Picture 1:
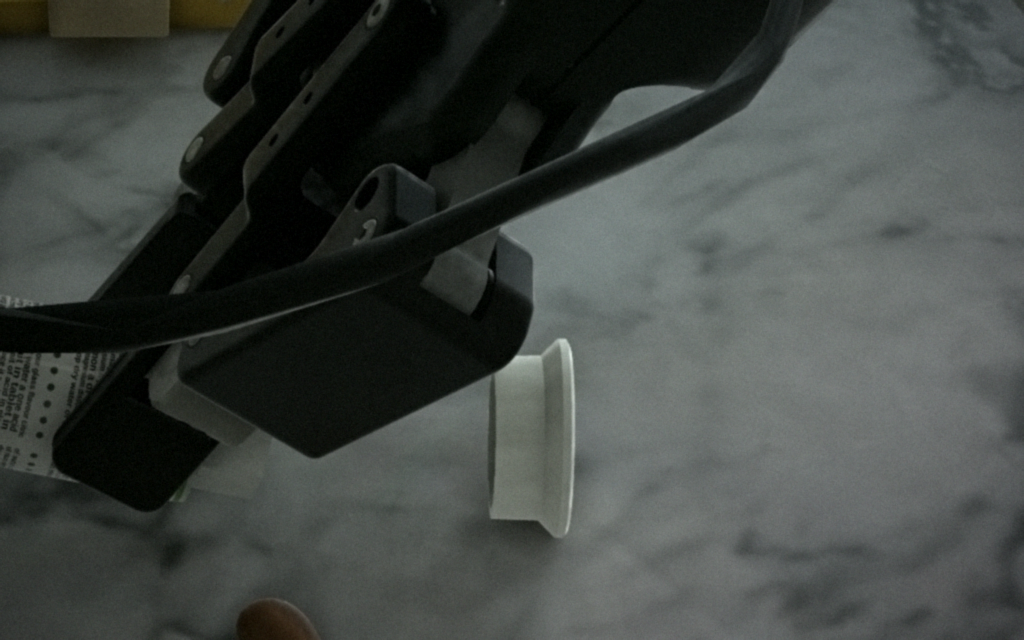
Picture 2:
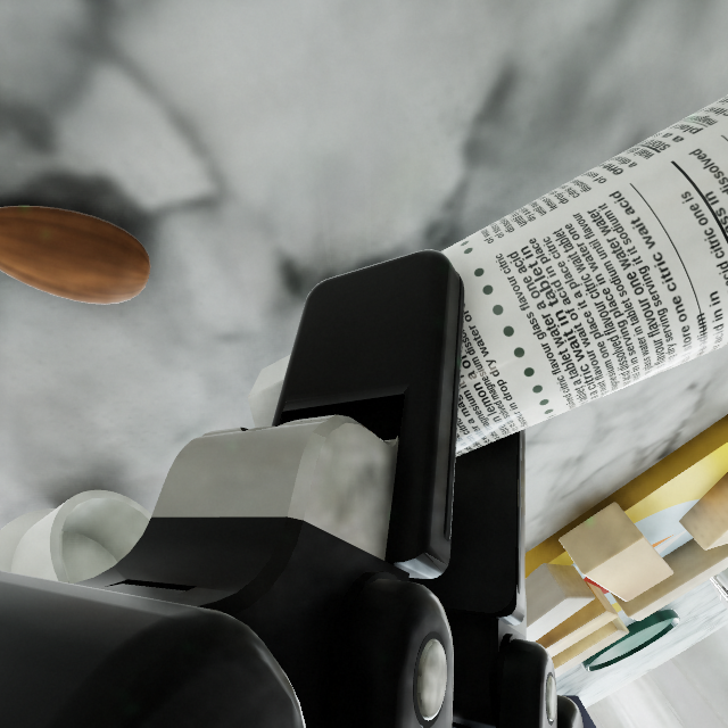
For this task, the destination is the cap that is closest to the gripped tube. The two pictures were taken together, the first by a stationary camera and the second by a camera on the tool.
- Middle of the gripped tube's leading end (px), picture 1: (264,432)
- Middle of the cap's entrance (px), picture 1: (491,437)
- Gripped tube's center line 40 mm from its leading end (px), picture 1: (38,386)
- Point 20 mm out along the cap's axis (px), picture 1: (378,435)
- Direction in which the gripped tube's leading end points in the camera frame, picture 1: [0.96, 0.21, 0.21]
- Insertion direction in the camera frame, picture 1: [1.00, 0.02, 0.06]
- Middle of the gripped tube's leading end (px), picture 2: (292,432)
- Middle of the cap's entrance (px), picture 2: (123,557)
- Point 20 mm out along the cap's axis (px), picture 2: (207,495)
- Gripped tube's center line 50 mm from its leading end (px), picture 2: (582,294)
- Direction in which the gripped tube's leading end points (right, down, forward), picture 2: [-0.86, 0.43, 0.28]
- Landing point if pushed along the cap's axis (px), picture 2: (119,562)
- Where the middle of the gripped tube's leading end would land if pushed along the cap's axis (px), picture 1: (492,435)

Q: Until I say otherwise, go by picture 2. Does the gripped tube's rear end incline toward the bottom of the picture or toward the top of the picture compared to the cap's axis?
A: Down

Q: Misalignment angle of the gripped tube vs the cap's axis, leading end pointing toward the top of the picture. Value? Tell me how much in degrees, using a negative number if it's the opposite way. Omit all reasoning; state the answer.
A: +10

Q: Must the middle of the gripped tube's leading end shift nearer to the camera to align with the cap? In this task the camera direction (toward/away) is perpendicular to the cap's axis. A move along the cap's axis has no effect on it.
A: No

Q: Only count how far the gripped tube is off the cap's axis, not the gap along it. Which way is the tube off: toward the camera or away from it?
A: Toward the camera, 2 mm.

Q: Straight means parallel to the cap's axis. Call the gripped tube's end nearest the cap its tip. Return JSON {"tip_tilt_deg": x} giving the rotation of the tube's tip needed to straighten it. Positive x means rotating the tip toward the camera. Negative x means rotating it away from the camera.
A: {"tip_tilt_deg": 10}
